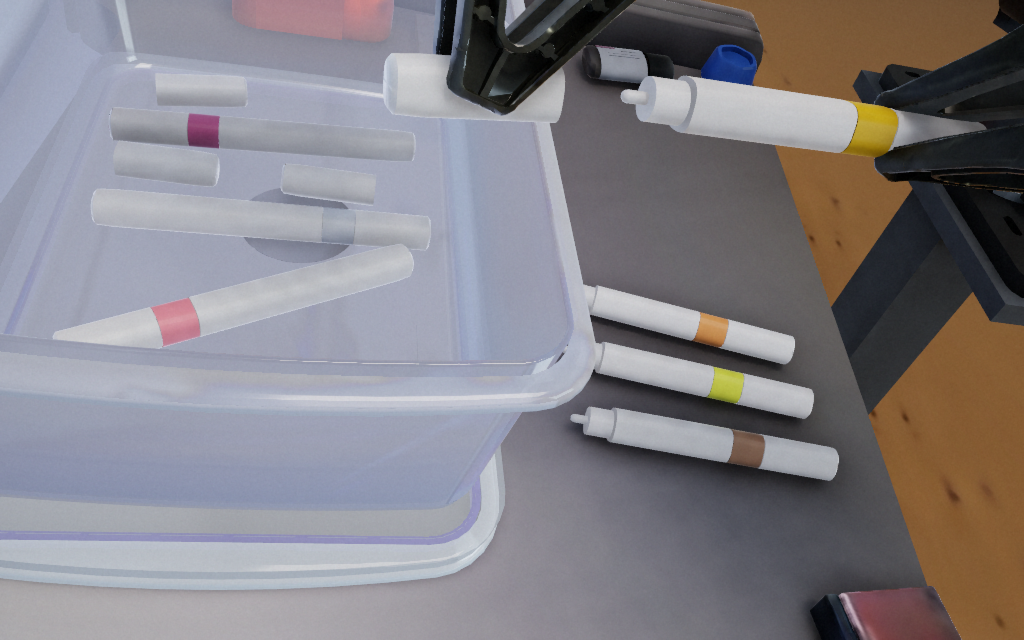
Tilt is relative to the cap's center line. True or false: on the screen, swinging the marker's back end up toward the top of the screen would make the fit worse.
False

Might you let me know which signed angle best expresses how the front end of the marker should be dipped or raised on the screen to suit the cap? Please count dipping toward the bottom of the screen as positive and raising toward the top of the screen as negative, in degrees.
+4°

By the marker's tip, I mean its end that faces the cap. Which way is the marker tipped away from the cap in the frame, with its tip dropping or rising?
rising
